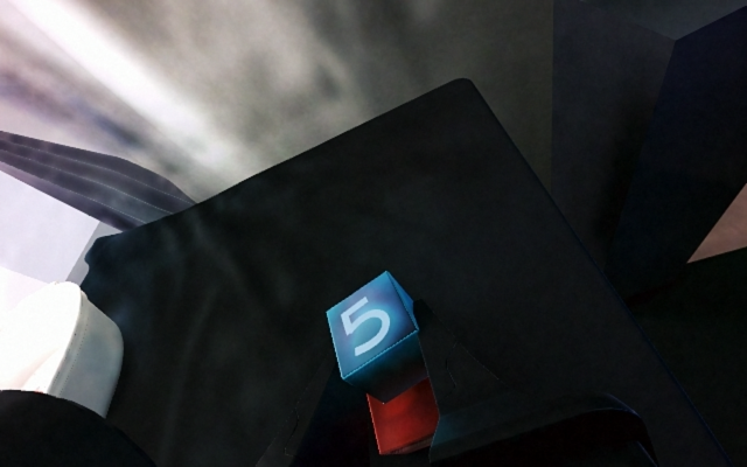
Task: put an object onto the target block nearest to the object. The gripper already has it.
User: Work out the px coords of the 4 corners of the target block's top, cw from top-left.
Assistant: (361, 374), (423, 348), (452, 428), (379, 456)
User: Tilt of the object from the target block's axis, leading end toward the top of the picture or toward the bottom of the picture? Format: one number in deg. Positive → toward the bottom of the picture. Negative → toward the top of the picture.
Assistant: 5.4
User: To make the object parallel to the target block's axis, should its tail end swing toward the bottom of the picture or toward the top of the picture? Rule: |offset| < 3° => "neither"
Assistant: Down
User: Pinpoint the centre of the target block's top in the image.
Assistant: (402, 399)
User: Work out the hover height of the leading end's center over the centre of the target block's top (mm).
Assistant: 5.5
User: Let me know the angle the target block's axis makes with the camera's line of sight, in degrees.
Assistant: 21.3
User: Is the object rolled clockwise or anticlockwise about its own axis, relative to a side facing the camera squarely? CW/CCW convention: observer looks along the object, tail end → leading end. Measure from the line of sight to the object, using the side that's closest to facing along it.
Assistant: Clockwise
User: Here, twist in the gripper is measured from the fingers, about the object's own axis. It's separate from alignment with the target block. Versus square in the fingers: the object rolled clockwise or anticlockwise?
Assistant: Anticlockwise
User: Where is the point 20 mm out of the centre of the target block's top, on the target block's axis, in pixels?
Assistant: (382, 392)
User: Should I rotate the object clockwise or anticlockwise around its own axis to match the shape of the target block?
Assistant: Clockwise
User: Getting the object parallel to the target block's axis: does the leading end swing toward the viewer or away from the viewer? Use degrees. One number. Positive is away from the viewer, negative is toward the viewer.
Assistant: 8.3
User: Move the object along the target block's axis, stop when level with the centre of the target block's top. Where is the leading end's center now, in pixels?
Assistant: (406, 354)
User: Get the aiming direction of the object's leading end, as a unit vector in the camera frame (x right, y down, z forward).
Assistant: [0.49, 0.62, 0.61]
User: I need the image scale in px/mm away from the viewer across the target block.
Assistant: 2.4
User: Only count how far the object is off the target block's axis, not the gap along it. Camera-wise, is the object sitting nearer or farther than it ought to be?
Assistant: farther
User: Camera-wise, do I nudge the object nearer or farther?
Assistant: nearer
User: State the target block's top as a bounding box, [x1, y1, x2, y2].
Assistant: [361, 348, 452, 456]
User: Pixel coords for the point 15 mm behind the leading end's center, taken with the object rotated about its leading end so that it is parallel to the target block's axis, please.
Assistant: (388, 341)
